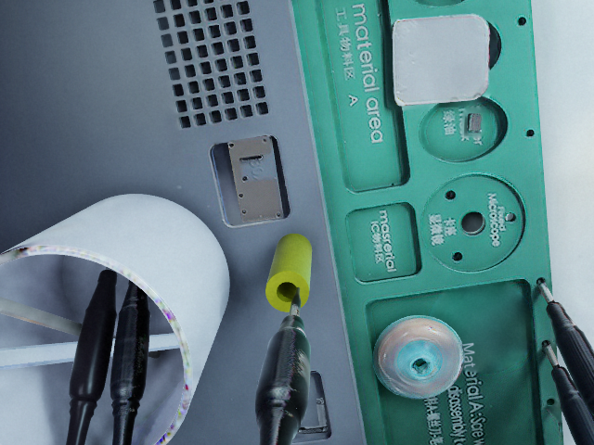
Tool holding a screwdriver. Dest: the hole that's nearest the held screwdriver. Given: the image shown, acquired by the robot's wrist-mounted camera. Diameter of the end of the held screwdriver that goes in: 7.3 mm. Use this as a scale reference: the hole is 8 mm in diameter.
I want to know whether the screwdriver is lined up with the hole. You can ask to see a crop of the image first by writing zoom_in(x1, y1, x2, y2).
zoom_in(250, 230, 350, 330)
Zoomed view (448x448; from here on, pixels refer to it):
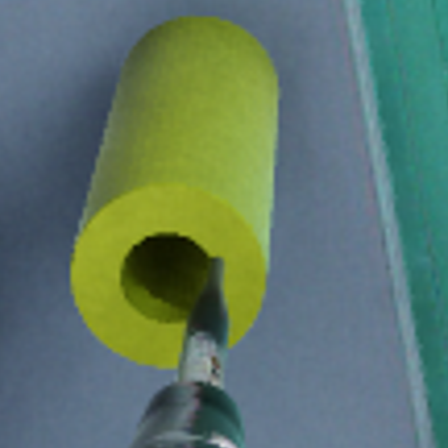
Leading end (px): (217, 259)
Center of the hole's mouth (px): (167, 278)
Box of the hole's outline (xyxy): [119, 232, 216, 323]
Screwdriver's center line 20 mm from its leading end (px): (204, 347)
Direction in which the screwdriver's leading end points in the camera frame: [0.05, -0.22, 0.97]
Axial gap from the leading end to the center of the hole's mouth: 1 mm
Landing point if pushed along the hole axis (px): (218, 252)

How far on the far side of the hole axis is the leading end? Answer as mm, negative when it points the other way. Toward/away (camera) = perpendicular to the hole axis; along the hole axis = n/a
-3

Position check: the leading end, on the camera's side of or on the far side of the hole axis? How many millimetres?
3 mm to the camera's side

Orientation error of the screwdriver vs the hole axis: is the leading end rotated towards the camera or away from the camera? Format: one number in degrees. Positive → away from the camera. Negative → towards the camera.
2

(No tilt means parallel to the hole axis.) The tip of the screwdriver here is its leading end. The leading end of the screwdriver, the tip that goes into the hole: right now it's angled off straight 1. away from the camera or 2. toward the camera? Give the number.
1

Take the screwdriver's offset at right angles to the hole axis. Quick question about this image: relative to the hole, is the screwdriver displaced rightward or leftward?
It's displaced rightward.
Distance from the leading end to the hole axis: 5 mm
